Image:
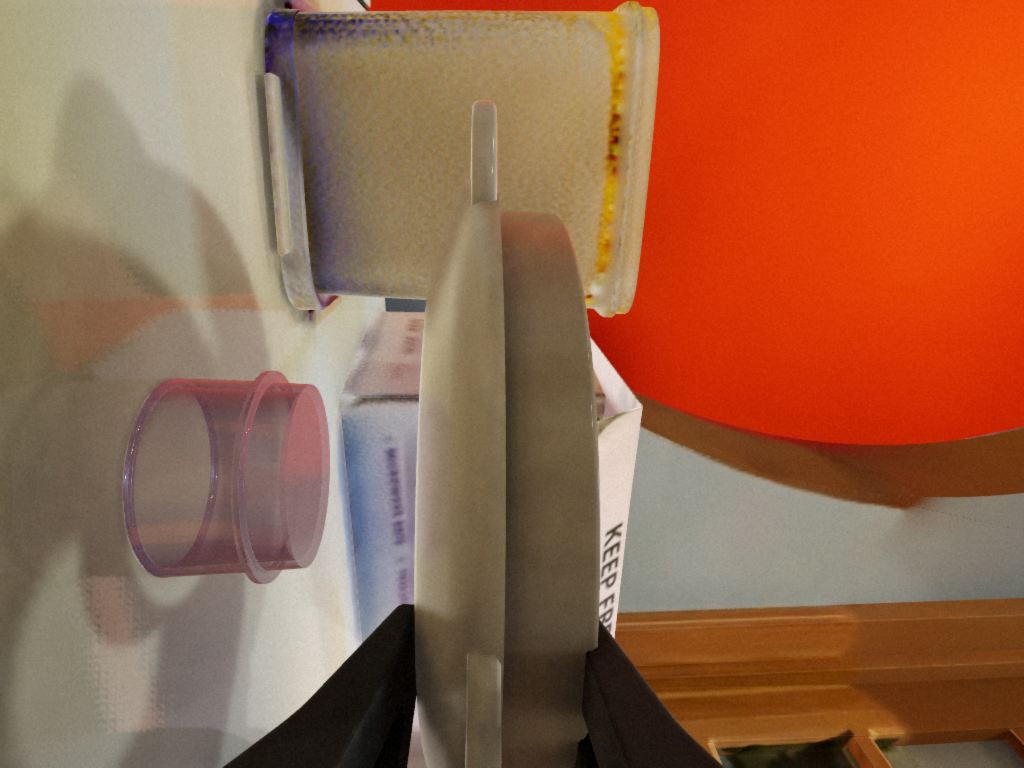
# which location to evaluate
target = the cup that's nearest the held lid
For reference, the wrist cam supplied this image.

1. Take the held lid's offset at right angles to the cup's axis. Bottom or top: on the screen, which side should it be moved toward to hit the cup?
top
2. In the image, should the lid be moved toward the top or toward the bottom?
Top
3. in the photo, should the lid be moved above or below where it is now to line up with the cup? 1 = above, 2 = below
1
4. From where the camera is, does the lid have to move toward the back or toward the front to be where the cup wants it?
front
